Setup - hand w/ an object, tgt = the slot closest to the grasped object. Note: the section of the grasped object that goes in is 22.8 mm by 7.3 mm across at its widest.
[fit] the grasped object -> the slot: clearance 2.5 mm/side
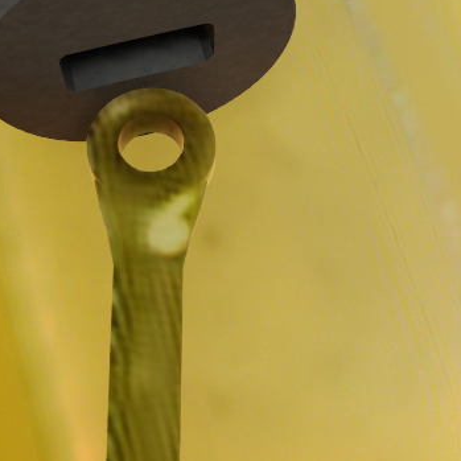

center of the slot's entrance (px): (139, 58)
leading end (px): (152, 95)
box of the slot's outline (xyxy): [57, 21, 214, 93]
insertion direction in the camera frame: [-0.24, -0.89, 0.40]
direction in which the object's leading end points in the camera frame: [0.01, -0.91, 0.40]
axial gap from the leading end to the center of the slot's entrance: 4 mm
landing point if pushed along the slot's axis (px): (147, 77)
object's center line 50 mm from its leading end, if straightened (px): (224, 357)

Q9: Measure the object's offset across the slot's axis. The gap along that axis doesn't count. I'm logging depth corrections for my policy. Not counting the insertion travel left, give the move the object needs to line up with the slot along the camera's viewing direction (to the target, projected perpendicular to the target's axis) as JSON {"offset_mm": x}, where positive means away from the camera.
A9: {"offset_mm": -7}

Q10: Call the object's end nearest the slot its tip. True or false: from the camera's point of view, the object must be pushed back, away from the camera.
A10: False

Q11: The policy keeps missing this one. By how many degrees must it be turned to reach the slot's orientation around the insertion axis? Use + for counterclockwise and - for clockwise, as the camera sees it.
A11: 1.7°

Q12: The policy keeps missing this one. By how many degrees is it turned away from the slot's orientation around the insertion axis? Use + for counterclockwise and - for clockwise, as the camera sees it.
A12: -1.7°
